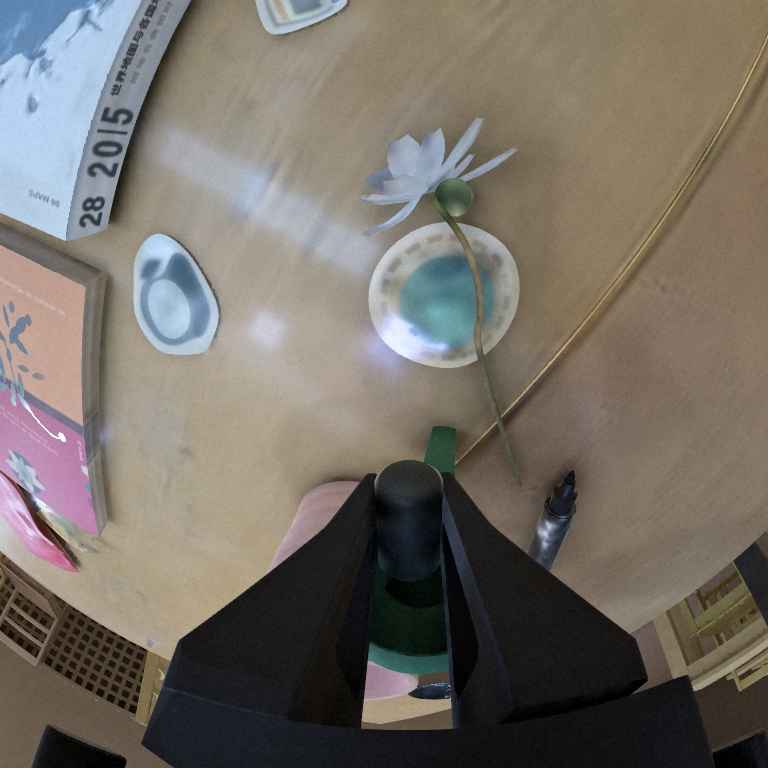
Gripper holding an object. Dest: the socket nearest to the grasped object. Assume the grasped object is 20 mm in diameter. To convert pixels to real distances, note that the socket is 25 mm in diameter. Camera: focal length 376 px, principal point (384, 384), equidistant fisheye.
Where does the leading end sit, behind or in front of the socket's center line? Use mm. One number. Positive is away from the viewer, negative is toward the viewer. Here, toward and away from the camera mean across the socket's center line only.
3.9

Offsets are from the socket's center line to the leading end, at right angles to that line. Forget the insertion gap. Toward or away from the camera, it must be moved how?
Toward the camera

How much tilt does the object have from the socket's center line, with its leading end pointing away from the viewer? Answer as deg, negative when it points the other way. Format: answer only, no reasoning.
-1

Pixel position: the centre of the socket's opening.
(421, 574)

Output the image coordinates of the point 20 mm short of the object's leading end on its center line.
(409, 516)

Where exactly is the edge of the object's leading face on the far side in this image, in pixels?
(411, 533)

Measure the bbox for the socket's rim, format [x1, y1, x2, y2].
[382, 544, 460, 607]

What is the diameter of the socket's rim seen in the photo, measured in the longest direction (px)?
78

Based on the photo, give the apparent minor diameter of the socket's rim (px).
63

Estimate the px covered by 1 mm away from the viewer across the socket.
2.5

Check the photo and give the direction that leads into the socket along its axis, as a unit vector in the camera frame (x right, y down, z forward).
[0.03, 0.87, 0.48]

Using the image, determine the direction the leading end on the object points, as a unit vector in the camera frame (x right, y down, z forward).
[0.05, 0.88, 0.46]

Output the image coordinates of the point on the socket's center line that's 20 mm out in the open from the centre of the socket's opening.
(423, 537)

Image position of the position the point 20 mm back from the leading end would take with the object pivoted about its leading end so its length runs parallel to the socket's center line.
(410, 517)

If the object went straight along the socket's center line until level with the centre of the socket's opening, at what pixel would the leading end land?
(409, 564)
